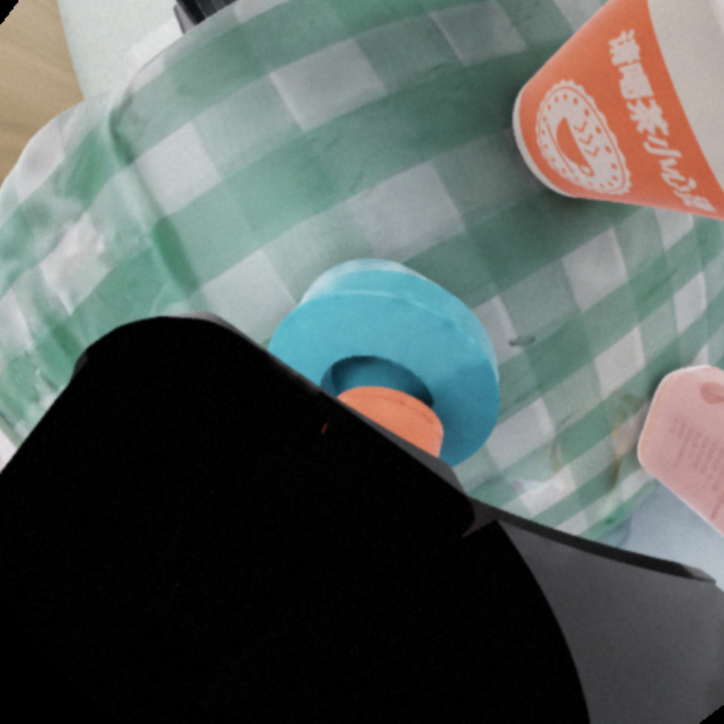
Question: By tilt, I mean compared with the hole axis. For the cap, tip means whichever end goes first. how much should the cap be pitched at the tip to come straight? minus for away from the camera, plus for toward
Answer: -6°
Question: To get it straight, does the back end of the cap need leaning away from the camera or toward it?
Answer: Toward the camera
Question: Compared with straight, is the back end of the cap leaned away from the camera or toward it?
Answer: Away from the camera
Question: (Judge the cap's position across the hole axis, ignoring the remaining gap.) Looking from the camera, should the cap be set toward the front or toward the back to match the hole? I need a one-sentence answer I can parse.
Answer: It should be set toward the front.
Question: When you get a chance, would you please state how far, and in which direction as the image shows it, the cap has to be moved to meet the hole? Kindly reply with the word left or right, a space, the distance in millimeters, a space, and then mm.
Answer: left 5.0 mm
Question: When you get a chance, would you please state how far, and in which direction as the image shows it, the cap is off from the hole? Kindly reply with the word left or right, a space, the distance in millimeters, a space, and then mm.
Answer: right 5.0 mm
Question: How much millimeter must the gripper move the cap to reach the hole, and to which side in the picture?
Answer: 5.0 mm to the left
